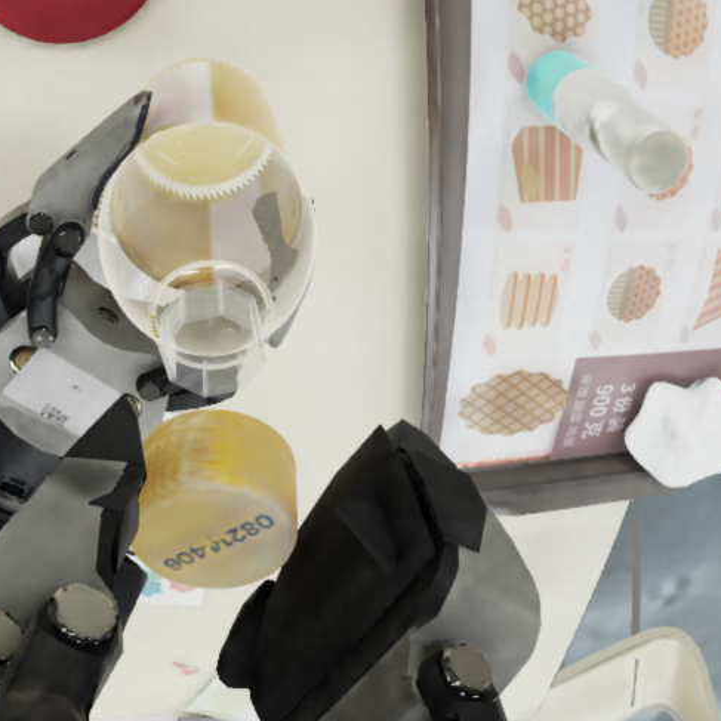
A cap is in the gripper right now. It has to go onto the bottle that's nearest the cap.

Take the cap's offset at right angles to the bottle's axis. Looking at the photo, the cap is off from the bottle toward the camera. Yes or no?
Yes
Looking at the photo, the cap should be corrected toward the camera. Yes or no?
No
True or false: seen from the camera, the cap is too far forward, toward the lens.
True
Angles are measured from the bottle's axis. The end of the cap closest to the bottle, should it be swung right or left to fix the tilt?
It should be swung left.
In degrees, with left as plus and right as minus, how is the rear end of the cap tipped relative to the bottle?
+4°
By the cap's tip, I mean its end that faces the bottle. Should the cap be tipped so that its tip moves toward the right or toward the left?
Its tip should move toward the left.
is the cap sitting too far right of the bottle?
no
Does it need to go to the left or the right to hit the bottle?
right
